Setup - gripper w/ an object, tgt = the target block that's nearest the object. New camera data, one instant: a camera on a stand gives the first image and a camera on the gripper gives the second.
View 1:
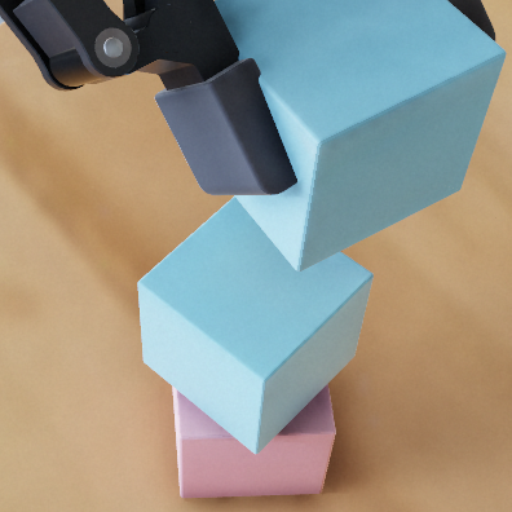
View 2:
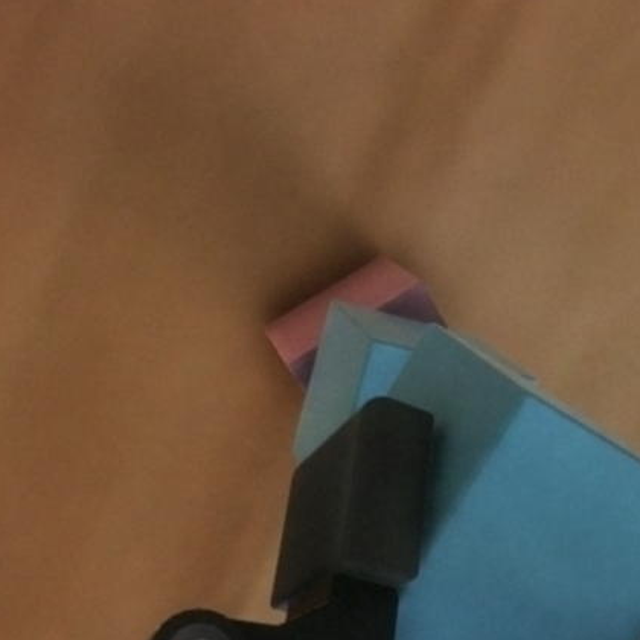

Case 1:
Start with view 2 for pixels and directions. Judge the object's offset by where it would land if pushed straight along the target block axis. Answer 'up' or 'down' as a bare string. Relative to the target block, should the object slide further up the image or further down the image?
down
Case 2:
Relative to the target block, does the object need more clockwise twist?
No.
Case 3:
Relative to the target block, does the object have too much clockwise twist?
Yes.
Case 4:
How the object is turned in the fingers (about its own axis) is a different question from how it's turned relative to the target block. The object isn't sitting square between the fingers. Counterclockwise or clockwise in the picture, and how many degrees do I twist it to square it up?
Counterclockwise, 8°
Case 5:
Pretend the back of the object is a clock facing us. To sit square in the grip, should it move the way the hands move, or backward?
It should move backward, 8°.
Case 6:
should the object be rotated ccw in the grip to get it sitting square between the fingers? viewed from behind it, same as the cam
yes
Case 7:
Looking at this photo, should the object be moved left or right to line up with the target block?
It should be moved right.
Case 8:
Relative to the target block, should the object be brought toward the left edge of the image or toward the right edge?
It should be brought toward the right edge.
